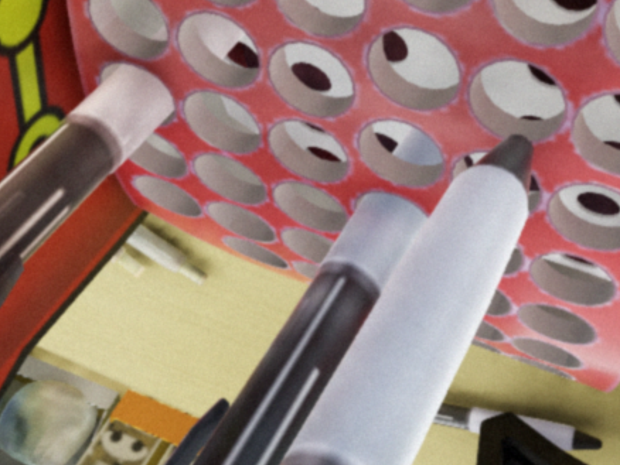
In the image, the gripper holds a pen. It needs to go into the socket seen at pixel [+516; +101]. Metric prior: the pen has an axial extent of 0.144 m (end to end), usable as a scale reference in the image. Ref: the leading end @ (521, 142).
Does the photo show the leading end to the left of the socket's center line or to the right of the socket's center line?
right
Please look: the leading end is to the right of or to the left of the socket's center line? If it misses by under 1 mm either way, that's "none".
right
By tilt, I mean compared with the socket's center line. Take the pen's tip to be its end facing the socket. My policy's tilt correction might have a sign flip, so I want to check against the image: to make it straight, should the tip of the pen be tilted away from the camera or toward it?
The tip should be tilted toward the camera.
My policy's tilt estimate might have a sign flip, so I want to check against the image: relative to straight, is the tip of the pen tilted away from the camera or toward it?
The tip is tilted away from the camera.
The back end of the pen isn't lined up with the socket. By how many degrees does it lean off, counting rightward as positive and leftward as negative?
-3°
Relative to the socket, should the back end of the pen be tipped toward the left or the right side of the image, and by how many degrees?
Toward the right side, 3 degrees
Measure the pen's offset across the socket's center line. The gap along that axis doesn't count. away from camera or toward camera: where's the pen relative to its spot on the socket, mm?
away from camera, 4.3 mm
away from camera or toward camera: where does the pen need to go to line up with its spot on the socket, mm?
toward camera, 4.3 mm
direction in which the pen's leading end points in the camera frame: [0.38, -0.50, 0.78]
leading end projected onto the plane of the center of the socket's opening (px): (525, 132)
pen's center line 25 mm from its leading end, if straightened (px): (464, 273)
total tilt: 4°
